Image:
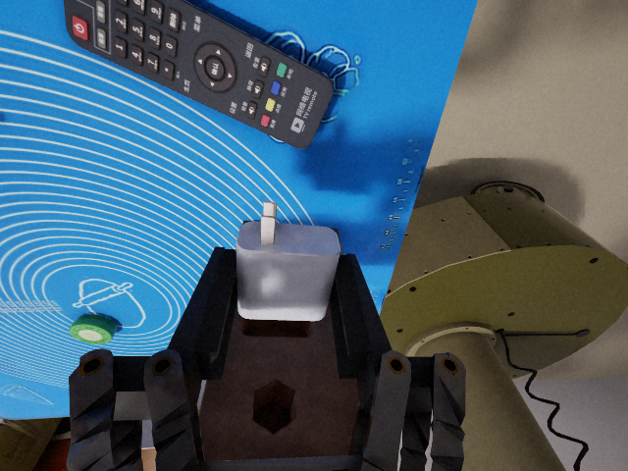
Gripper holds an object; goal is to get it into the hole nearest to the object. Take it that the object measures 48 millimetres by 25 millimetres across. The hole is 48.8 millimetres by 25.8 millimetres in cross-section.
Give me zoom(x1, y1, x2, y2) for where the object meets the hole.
zoom(140, 190, 390, 440)
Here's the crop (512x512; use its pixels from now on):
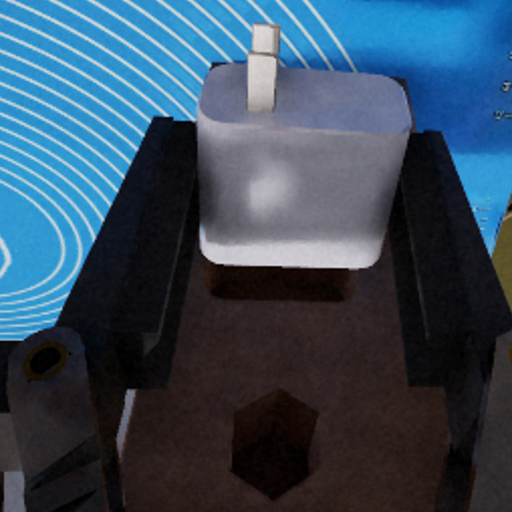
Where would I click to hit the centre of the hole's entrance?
[283, 264]
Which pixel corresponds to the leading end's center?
[293, 229]
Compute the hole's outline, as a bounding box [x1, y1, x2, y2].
[200, 228, 360, 302]
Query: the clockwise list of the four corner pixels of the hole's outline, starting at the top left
[211, 228], [354, 234], [360, 302], [200, 298]
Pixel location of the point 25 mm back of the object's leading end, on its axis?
[300, 161]
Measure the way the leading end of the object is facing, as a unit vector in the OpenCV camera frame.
[-0.13, 0.82, 0.56]
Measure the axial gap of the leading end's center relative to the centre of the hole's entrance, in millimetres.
31.6
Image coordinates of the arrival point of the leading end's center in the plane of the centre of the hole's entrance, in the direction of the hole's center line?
[284, 292]
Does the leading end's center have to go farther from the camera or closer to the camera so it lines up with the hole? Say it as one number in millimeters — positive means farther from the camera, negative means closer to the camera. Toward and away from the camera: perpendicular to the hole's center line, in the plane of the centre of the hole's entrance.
+10.0
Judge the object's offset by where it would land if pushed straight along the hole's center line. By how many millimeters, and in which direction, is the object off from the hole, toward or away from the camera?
10.0 mm toward the camera
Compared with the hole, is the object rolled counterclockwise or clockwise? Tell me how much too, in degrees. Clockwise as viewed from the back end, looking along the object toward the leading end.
0 deg
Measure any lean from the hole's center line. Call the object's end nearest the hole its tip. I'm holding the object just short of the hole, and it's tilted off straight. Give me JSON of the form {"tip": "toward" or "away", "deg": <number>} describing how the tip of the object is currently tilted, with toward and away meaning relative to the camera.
{"tip": "toward", "deg": 4}
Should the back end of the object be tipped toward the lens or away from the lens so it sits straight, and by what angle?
Toward the lens, 4°
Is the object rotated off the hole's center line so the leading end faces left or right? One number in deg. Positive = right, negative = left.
+1
